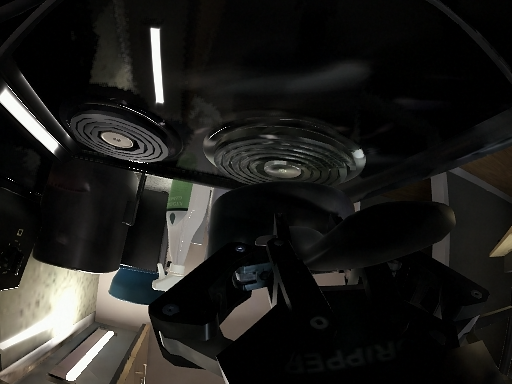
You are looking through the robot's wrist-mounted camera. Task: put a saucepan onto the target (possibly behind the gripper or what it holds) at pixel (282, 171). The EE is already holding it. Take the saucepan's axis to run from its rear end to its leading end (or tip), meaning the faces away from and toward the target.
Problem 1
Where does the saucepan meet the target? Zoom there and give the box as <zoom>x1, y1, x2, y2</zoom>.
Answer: <zoom>150, 20, 440, 310</zoom>
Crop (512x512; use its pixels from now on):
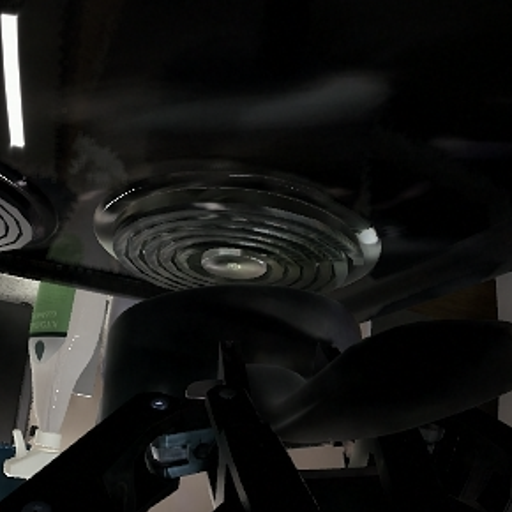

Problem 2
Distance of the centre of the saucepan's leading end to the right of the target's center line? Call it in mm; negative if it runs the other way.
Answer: 4.4

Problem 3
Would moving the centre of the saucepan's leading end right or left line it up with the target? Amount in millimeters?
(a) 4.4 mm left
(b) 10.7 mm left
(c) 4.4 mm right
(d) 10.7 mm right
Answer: a

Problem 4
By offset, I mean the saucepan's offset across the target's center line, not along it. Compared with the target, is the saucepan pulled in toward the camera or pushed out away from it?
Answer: Pushed out

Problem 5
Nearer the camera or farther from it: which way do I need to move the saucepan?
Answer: Nearer the camera.

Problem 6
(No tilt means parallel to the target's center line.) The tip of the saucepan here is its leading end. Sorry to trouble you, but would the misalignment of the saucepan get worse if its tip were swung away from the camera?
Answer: Yes

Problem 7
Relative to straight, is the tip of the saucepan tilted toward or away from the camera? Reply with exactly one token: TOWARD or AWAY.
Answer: AWAY

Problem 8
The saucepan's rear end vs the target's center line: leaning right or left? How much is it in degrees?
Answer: Right, 7 deg

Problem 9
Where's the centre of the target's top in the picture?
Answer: (234,267)

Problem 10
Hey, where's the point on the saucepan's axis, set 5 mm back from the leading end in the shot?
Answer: (234,334)

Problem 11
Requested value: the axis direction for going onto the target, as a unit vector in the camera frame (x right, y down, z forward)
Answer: [0.13, -0.95, 0.26]

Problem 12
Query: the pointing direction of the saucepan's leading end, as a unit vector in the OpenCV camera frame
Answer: [0.01, -0.93, 0.37]

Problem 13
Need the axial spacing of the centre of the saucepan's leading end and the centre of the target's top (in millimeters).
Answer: 43.4 mm

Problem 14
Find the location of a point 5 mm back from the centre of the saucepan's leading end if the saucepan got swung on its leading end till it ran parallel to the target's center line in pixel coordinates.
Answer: (233,335)

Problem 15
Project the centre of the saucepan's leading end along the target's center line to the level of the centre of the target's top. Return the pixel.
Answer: (239,273)
